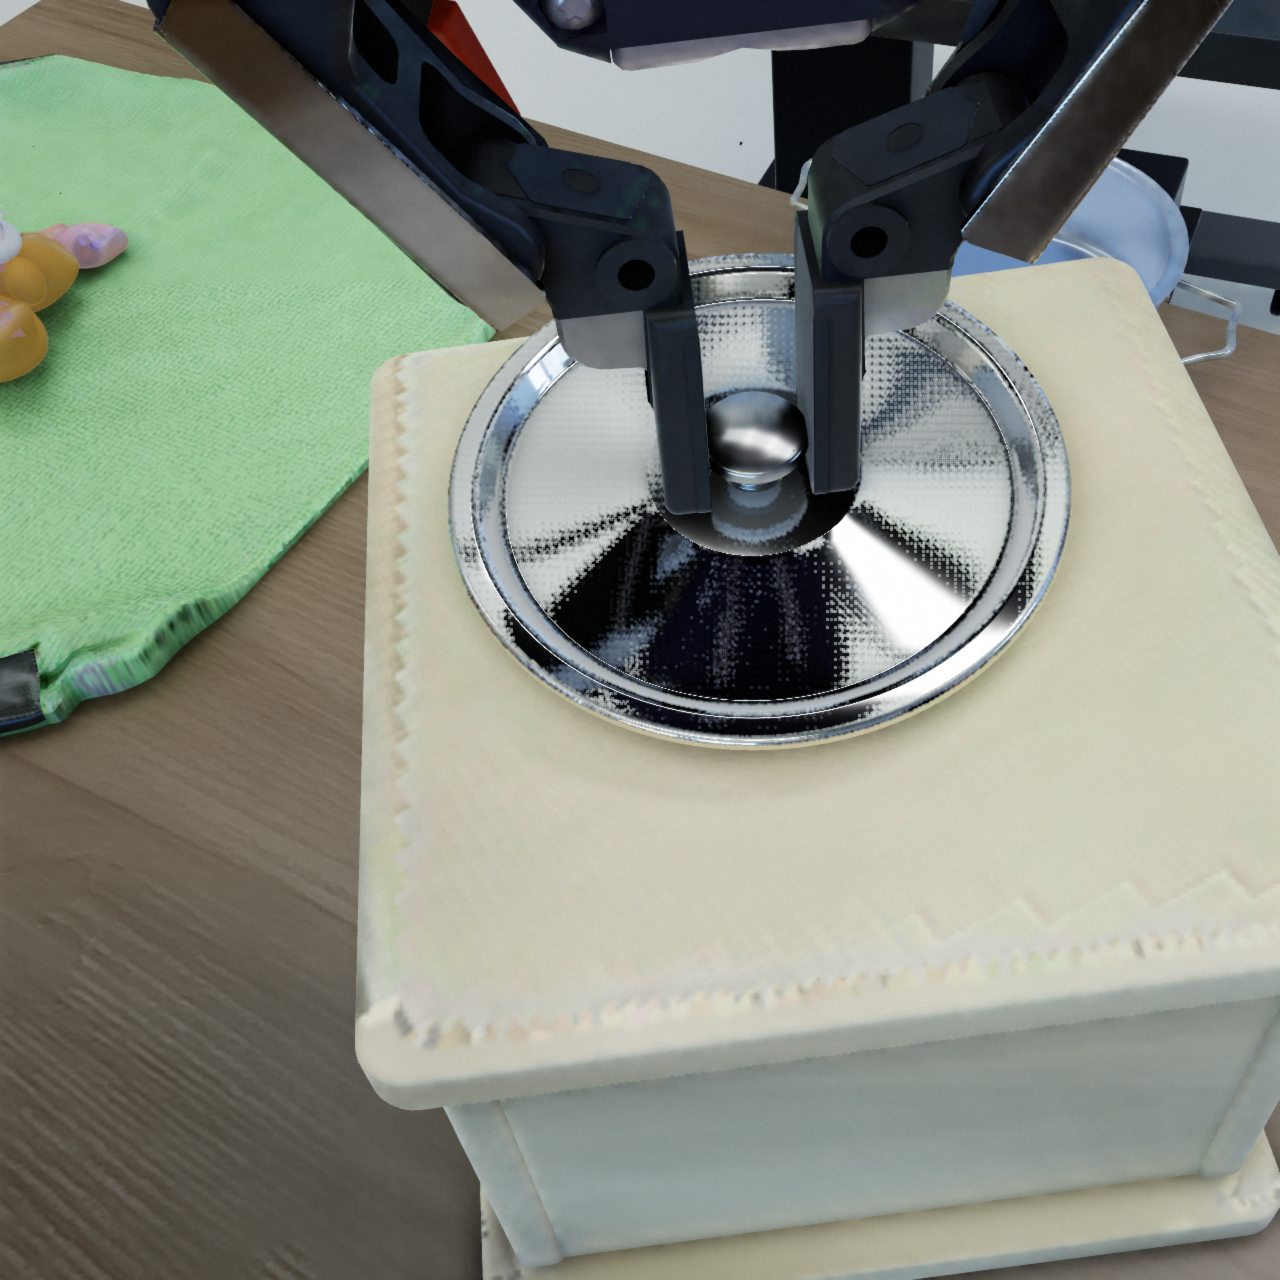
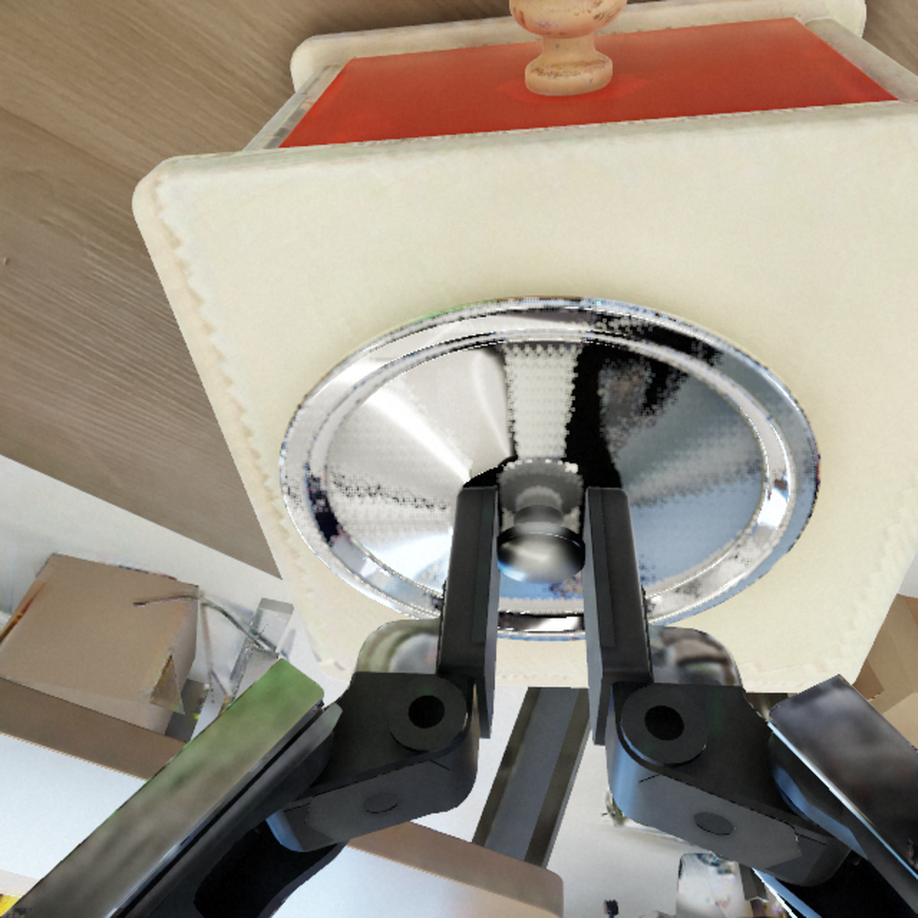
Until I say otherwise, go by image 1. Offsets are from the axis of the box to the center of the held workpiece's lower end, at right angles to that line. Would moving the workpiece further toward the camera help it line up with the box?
Yes

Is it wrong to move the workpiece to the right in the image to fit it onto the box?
No

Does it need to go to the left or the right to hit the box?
right

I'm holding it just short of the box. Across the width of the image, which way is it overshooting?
To the left.

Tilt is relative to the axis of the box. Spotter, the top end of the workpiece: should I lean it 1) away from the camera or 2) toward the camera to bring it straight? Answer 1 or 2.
1

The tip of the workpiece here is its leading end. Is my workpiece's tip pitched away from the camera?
Yes.
